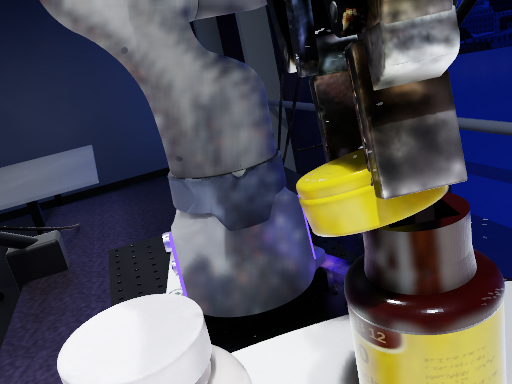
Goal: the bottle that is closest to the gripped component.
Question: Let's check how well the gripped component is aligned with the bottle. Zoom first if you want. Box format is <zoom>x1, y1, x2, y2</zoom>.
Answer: <zoom>212, 70, 512, 370</zoom>
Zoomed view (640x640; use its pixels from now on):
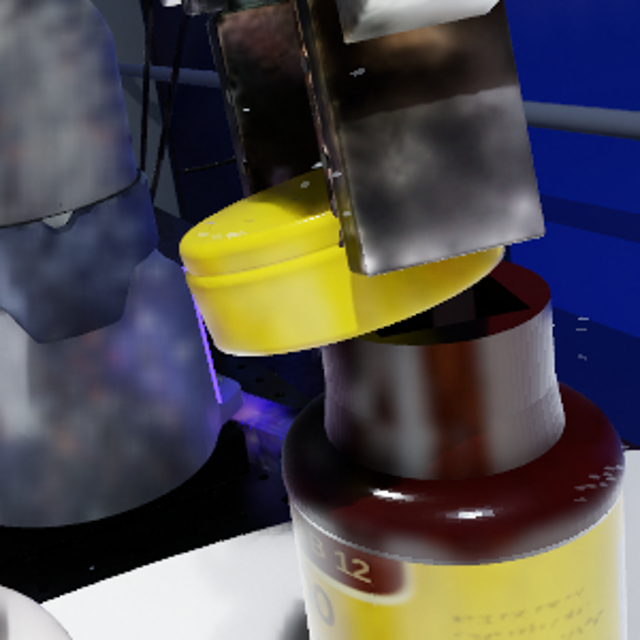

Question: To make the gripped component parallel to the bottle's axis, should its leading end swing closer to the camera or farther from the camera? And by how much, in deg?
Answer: Farther, 7.1 degrees

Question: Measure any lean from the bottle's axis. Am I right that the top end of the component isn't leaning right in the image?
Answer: Yes

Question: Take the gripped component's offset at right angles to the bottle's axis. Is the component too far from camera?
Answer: No
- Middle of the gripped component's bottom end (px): (352, 291)
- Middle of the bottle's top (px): (428, 296)
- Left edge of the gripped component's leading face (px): (215, 334)
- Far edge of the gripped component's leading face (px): (357, 255)
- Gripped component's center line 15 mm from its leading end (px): (314, 189)
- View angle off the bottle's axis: 66.8 degrees
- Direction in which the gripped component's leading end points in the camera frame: [0.37, 0.92, 0.13]
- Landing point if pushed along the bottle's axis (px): (358, 341)
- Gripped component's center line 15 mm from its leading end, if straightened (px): (339, 186)
